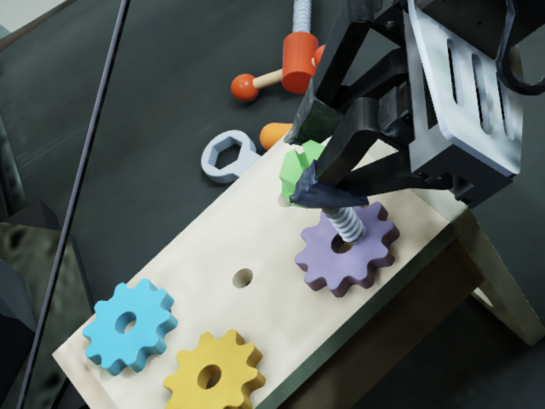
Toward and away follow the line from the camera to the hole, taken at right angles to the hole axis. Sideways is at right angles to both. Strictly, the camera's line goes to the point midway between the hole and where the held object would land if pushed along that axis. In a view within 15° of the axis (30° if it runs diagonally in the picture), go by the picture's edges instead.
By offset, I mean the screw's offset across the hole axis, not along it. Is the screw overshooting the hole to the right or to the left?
right
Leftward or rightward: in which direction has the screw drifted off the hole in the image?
Rightward
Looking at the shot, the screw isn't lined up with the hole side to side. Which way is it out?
Right
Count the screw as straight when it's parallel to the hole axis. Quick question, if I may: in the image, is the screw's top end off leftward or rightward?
It is off 2° rightward.
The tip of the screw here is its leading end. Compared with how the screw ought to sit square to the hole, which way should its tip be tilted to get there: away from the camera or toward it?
Away from the camera
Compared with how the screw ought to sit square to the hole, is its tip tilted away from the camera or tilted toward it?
Toward it
